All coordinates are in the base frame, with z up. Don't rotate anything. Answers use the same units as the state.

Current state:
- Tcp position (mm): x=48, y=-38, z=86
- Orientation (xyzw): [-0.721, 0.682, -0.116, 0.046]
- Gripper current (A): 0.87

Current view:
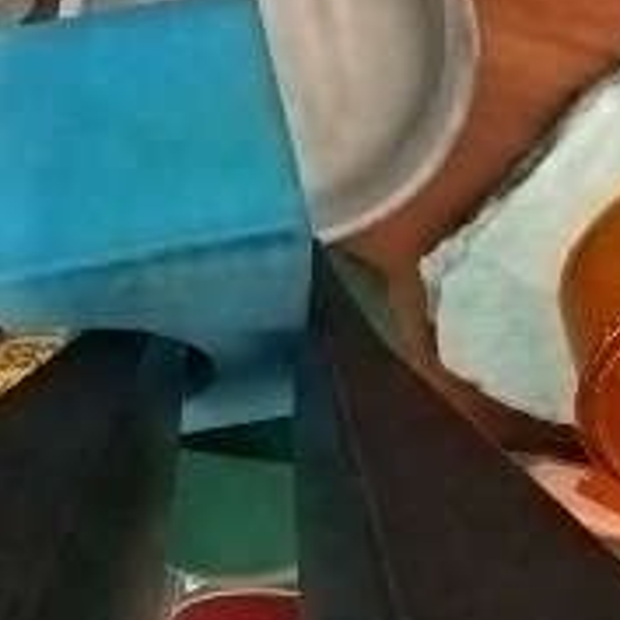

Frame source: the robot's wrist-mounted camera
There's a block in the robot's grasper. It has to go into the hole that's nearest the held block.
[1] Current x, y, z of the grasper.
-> x=48, y=-38, z=86
